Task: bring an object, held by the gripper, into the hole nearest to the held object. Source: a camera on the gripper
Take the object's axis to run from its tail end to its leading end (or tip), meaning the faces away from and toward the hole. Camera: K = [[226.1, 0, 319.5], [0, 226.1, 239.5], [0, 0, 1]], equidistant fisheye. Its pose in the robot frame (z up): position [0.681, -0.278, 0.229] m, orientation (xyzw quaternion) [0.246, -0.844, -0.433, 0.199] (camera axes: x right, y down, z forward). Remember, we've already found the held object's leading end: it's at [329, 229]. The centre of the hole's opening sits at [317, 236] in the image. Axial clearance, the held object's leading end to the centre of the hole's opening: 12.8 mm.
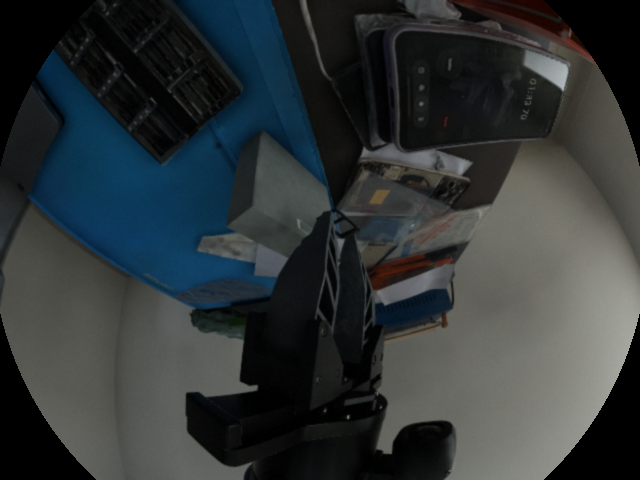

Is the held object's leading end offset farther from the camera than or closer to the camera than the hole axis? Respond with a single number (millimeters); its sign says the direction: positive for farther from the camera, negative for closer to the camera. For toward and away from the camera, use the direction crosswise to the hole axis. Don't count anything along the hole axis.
-7.5

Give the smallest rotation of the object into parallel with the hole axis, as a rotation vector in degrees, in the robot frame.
[1, 0, 1]

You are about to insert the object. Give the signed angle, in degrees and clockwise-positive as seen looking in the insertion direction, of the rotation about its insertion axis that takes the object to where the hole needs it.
+4°

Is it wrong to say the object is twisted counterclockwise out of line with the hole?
No

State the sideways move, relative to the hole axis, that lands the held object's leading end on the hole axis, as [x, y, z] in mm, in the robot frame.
[-5.6, 1.8, -4.5]

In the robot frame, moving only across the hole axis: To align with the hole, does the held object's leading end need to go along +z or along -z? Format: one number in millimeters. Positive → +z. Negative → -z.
-4.5
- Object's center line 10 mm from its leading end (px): [343, 222]
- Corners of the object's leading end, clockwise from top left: [314, 218], [341, 237], [341, 238], [315, 220]
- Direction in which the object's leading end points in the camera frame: [-0.81, 0.38, 0.44]
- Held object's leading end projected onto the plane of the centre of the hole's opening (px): [312, 238]
